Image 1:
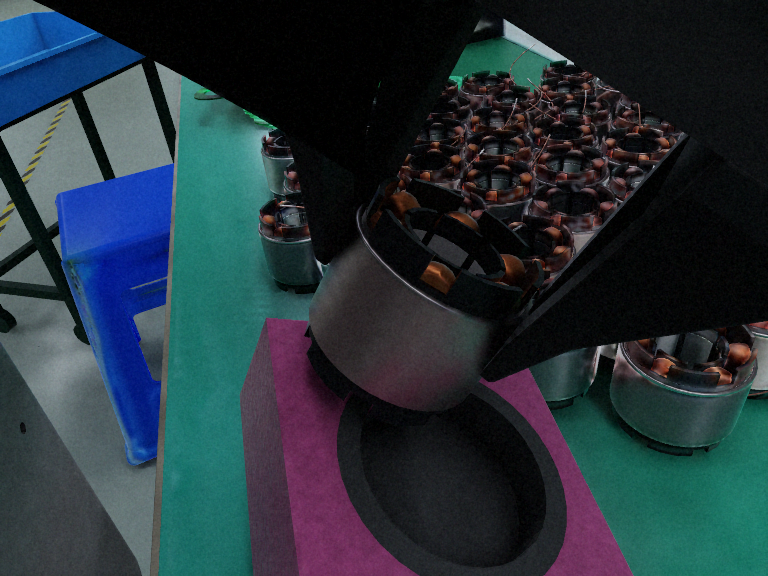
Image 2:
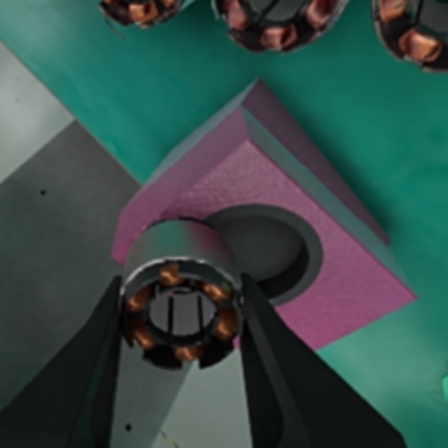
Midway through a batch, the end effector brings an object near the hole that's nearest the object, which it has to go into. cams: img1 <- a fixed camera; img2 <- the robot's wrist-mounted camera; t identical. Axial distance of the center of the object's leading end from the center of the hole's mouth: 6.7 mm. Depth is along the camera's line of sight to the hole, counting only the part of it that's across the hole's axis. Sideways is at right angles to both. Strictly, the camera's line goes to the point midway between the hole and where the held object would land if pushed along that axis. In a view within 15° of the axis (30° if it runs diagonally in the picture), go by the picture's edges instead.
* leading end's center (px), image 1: [380, 360]
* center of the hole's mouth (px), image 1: [455, 463]
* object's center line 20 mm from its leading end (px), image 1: [417, 301]
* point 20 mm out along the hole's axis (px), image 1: [495, 415]
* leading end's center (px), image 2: [180, 259]
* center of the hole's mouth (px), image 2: [249, 261]
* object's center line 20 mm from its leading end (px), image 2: [180, 288]
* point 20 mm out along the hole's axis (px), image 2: [255, 295]
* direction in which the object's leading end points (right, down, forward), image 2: [0.10, -0.40, 0.91]
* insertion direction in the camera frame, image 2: [0.11, -0.54, 0.84]
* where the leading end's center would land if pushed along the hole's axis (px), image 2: [180, 249]
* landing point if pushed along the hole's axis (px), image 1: [371, 377]
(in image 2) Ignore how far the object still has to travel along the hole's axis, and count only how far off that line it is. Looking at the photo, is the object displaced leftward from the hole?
Yes
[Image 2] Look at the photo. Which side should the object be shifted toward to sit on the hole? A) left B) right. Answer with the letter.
B
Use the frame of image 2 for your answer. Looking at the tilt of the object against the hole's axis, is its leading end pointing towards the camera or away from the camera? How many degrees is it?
9 degrees away
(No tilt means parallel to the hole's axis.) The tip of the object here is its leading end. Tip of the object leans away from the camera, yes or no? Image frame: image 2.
Yes
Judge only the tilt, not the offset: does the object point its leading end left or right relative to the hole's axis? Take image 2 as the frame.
left
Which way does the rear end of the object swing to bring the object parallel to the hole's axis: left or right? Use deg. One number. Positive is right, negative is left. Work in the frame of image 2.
-2
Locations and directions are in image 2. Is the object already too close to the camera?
Yes
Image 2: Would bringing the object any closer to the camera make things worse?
Yes
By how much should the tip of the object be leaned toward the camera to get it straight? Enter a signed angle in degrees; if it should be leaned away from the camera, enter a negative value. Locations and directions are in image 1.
-9°
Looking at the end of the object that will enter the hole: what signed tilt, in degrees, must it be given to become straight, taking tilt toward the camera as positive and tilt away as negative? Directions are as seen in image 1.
-9°
